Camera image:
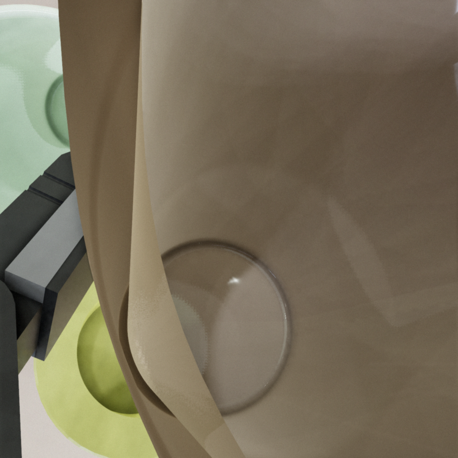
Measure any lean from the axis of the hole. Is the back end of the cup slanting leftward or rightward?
It slants leftward.

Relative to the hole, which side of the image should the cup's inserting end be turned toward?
Left

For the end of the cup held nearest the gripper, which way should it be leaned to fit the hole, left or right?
right

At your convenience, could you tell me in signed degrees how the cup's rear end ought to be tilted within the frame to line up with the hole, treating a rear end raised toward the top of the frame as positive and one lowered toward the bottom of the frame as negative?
+2°

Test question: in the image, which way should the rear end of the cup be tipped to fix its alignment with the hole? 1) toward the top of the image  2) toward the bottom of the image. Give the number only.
1

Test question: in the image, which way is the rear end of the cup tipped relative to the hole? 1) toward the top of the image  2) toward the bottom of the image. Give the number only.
2

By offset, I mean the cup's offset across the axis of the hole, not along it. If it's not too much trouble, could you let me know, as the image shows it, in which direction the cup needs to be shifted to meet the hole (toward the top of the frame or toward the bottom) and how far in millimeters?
Toward the top of the frame, 1.4 mm

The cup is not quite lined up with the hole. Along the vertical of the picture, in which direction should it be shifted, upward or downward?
Upward

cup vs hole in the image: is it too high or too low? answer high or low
low

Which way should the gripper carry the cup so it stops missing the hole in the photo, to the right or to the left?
It should carry it to the left.

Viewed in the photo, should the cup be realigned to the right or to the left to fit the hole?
Left

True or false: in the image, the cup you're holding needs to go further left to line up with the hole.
True
